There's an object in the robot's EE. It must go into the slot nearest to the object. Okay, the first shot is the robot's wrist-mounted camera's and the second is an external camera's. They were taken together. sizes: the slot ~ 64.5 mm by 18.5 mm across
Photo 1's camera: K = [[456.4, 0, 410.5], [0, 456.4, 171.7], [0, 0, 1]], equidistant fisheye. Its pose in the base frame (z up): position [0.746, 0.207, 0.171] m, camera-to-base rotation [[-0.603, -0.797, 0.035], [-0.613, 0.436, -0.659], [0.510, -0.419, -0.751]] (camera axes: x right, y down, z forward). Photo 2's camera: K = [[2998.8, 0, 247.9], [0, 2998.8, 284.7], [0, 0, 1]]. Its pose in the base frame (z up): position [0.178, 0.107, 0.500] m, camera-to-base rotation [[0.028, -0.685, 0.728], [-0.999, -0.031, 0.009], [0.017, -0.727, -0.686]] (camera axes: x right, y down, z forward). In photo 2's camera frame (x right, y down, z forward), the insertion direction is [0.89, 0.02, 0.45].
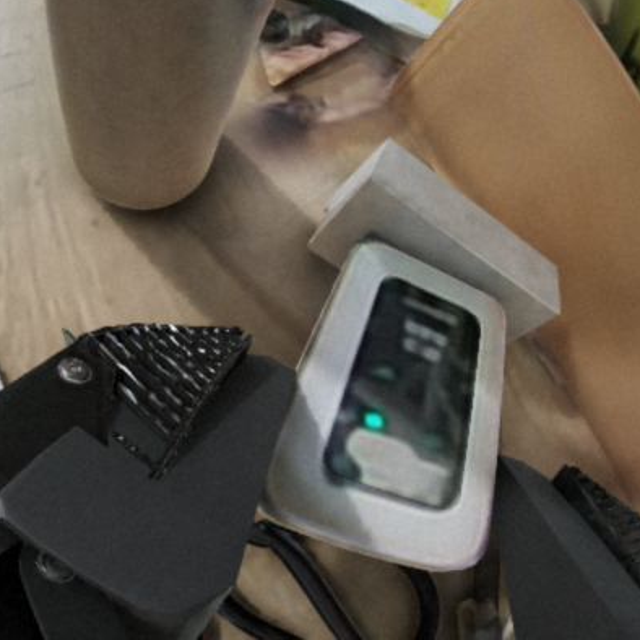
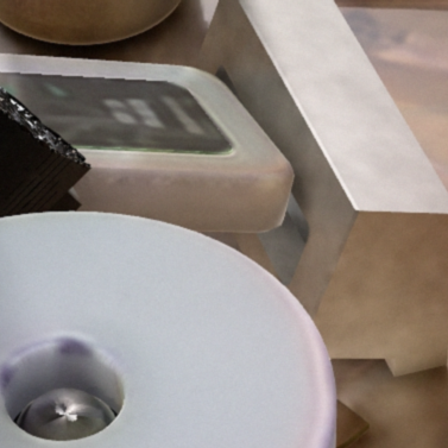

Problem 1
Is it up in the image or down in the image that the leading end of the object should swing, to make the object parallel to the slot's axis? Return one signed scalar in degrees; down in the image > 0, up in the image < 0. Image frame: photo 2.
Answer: -0.3
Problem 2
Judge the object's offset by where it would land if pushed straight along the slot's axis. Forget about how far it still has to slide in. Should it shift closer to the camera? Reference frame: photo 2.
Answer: No
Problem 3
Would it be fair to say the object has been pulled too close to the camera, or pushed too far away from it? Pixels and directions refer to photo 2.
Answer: pulled
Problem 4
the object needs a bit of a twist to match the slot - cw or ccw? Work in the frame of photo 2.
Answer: cw
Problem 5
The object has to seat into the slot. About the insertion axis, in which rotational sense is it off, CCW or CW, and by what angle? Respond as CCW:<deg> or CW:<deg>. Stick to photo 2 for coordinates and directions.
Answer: CCW:11.1
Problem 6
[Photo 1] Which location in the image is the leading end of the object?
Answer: [428, 278]
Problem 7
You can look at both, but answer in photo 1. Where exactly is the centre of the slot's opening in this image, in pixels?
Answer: [426, 288]
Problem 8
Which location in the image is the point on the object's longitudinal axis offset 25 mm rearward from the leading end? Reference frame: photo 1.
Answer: [416, 331]
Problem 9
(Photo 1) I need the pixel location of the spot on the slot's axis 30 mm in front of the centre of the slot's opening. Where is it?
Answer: [411, 353]
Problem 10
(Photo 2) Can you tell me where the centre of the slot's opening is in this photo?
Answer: [252, 173]
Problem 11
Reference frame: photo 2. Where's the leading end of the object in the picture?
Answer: [253, 147]
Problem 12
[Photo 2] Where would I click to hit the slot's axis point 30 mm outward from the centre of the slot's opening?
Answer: [137, 169]
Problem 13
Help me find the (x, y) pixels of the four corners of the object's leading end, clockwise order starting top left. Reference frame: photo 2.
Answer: [221, 74], [302, 170], [287, 224], [207, 126]
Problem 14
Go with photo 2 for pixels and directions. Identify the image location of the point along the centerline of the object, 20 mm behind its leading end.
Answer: [177, 143]
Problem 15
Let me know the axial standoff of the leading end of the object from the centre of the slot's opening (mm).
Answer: 0.5
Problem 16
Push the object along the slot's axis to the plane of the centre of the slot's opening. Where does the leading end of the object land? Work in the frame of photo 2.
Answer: [255, 147]
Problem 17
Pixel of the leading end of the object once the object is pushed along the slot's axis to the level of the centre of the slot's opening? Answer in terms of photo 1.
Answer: [429, 277]
